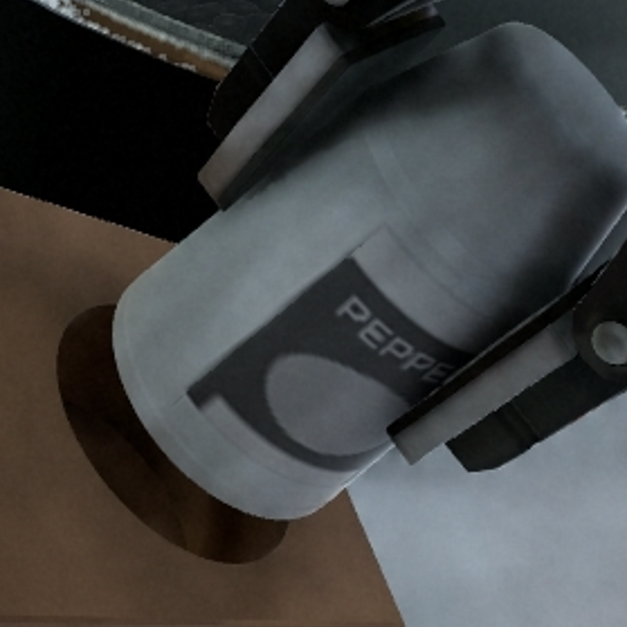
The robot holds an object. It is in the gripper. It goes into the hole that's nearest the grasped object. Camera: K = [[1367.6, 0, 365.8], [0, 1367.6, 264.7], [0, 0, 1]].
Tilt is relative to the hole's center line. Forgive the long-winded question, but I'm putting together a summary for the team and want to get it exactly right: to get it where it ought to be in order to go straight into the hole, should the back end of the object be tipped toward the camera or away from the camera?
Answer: Away

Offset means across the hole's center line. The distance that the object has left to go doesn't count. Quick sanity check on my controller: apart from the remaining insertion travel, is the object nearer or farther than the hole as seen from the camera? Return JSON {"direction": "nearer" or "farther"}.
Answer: {"direction": "farther"}

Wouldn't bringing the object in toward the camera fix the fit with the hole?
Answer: Yes

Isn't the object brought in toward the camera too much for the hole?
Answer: No
